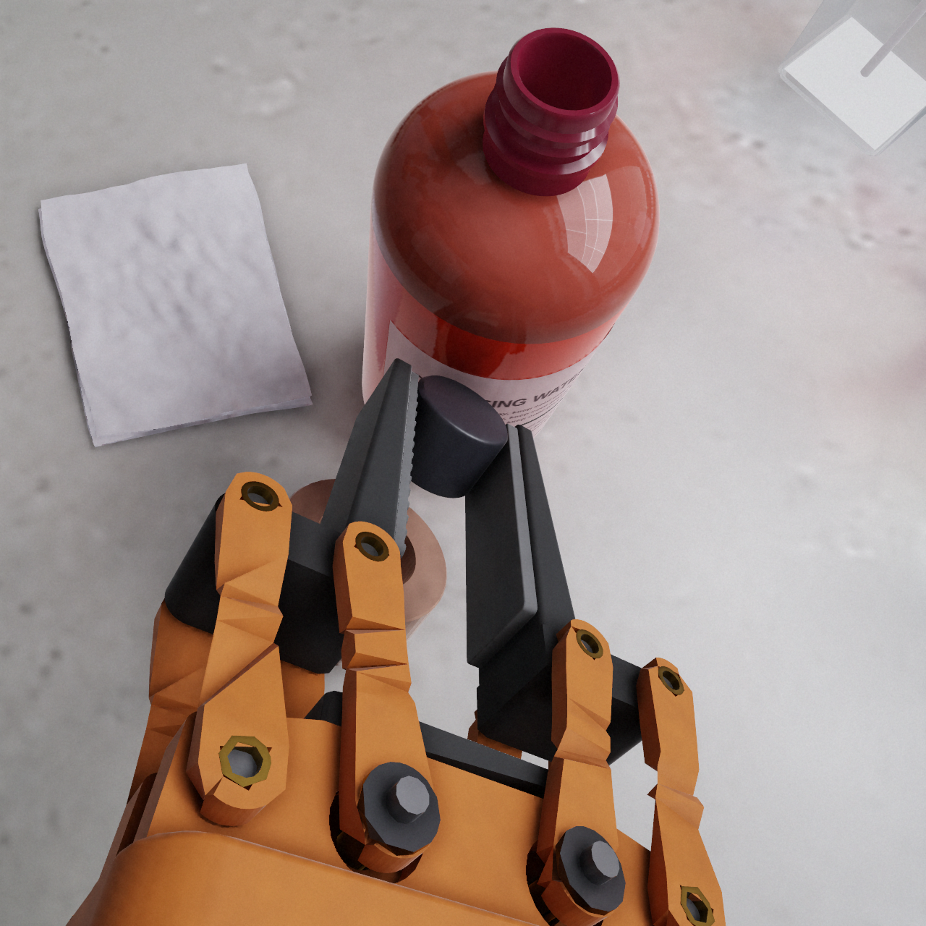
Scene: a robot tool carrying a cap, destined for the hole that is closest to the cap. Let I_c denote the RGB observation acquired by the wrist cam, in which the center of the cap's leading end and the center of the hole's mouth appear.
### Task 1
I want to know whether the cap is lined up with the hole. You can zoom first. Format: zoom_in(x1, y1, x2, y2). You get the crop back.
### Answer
zoom_in(230, 310, 570, 650)
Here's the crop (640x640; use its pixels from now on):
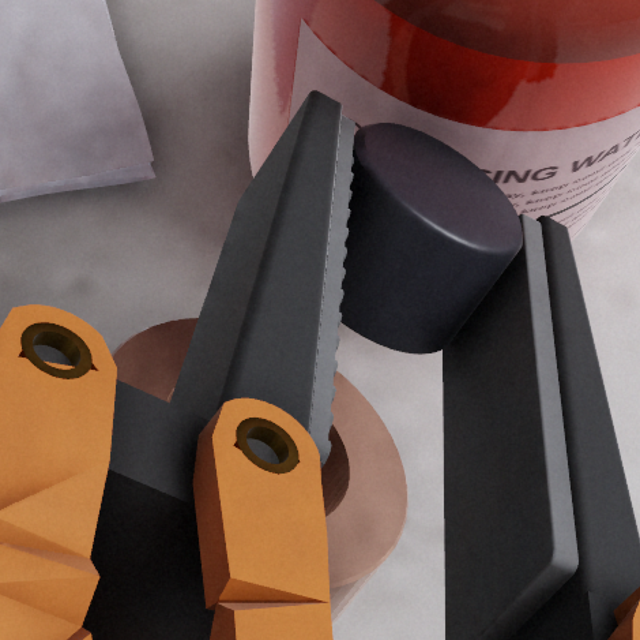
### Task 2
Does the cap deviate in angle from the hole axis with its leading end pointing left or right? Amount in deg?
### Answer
left, 1°
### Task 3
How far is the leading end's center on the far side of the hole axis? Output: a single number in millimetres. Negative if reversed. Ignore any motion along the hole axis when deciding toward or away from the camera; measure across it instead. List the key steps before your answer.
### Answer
Leading end at [370, 287], hole at [259, 442]
Gap along the axis ≈ 33.5 mm
Pushed straight in, it lands at [266, 442]
Its miss has a component of 4.1 px away from the camera
Scale that way ≈ 4.63 px/mm
Offset = 4.1 / 4.63 = 0.9 mm
Final answer: 0.9
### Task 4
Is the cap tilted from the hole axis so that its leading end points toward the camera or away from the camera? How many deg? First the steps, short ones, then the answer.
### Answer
If it were straight, the cap would be seen about 55° from end-on
It's seen about 63° from end-on
Its tail end leans 63 - 55 = 8° away from the camera, so its leading end points toward the camera
Final answer: toward, 8°
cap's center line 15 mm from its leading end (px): [430, 203]
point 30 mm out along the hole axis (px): [351, 304]
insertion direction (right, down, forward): [-0.48, 0.68, 0.55]
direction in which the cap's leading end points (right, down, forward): [-0.54, 0.73, 0.43]
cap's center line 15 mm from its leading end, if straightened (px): [423, 208]
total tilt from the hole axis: 8°
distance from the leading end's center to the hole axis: 1.2 mm
